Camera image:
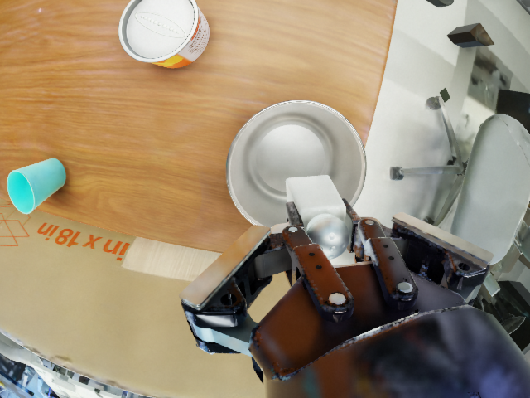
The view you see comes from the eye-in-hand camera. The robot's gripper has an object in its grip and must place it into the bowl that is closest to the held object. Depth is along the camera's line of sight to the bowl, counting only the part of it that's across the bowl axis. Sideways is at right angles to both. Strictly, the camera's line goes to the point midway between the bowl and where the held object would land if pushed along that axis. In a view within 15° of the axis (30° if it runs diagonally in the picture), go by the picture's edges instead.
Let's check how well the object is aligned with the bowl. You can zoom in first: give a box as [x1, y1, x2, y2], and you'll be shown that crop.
[100, 0, 420, 320]
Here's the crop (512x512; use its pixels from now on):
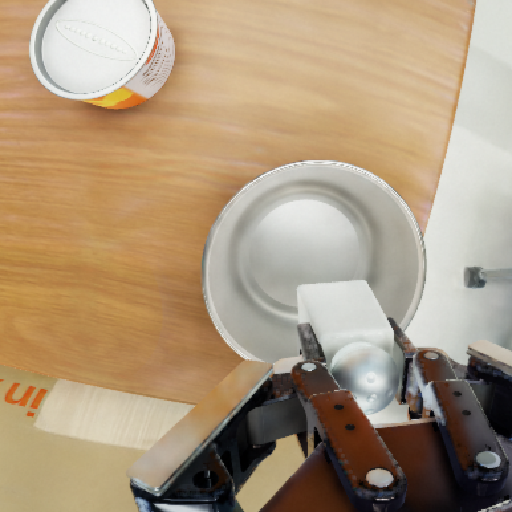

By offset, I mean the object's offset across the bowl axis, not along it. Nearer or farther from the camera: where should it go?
nearer

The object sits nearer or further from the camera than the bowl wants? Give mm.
Further, 18.5 mm.

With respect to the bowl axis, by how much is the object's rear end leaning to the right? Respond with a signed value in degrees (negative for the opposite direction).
-1

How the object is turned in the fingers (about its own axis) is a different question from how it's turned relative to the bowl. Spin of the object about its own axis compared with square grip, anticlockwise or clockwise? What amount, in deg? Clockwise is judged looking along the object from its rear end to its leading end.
Anticlockwise, 1°

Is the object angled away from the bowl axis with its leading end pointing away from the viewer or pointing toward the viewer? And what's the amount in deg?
Away, 2°

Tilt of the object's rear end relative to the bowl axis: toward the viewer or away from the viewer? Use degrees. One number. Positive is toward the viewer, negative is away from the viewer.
2

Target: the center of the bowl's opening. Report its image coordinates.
(319, 278)

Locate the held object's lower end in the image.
(333, 315)

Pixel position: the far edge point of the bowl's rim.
(363, 362)

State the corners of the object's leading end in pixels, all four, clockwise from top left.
(296, 284), (366, 278), (366, 343), (300, 349)

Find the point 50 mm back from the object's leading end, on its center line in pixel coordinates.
(354, 359)

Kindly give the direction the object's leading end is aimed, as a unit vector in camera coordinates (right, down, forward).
[-0.01, -0.36, 0.93]

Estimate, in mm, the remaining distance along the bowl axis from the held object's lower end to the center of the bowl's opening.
6.7 mm

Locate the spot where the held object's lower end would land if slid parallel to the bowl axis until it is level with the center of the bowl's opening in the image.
(330, 310)
